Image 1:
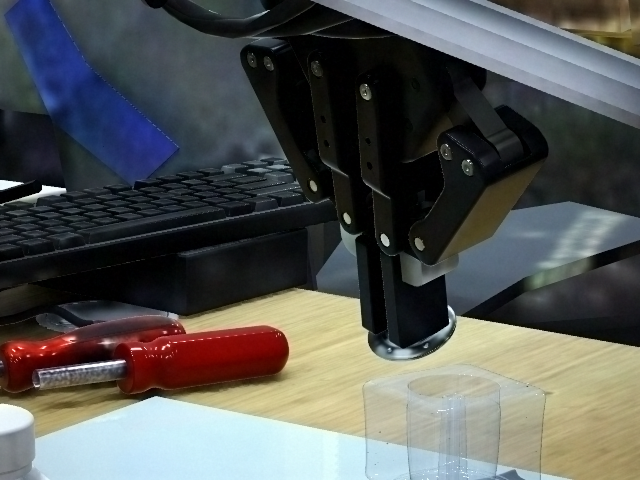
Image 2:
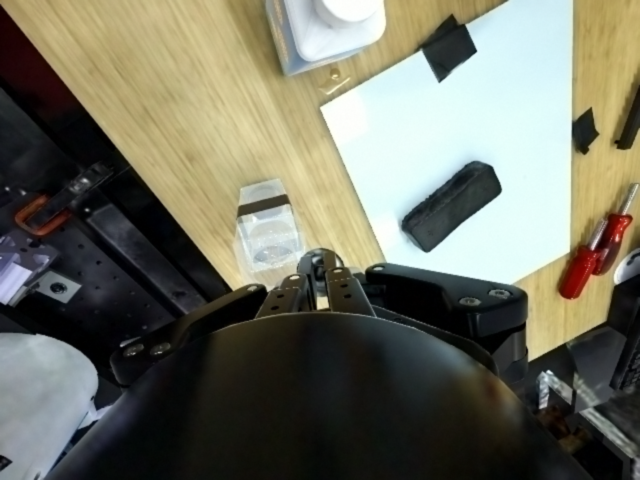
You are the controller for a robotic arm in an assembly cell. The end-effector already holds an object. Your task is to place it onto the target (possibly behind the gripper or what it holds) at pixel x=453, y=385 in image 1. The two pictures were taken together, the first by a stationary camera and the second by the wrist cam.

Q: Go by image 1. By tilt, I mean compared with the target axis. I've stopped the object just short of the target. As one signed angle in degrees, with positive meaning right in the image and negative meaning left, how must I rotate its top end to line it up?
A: 15°
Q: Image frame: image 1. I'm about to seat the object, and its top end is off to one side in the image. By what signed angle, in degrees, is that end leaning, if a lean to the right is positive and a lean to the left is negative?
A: -15°
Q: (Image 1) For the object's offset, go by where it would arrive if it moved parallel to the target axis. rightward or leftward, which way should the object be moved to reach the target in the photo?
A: rightward
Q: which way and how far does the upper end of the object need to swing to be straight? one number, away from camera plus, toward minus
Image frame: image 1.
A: +27°
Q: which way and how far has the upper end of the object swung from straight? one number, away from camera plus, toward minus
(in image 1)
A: -27°
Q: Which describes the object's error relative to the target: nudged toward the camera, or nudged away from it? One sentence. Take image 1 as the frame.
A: It's nudged away from the camera.
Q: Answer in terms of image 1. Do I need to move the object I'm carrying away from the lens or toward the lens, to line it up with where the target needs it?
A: I need to move it toward the lens.
